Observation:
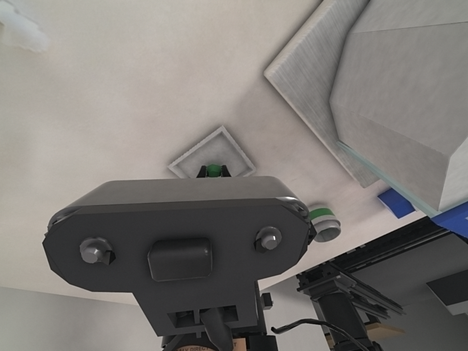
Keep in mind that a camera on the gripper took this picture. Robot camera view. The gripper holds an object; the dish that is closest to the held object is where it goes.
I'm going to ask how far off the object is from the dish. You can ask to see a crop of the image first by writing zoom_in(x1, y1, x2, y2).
zoom_in(140, 90, 290, 240)
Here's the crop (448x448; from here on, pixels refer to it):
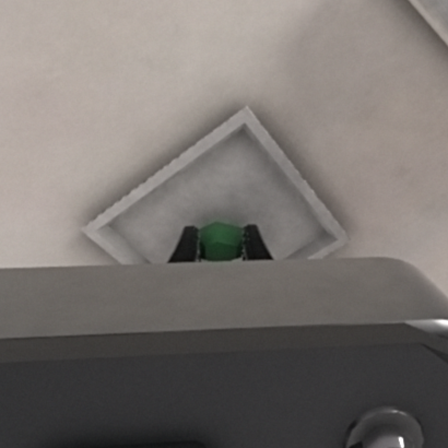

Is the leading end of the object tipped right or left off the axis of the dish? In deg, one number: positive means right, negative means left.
0

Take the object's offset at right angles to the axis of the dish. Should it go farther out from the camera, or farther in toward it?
Farther out from the camera, 3.1 mm.

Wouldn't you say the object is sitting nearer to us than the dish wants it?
Yes

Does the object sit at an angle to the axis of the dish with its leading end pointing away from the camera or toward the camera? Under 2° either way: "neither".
away
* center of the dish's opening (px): (220, 235)
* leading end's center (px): (220, 235)
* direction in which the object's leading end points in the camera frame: [-0.09, -0.54, 0.83]
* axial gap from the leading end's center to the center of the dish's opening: 4.6 mm
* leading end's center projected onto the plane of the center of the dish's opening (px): (220, 229)
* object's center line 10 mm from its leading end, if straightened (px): (220, 250)
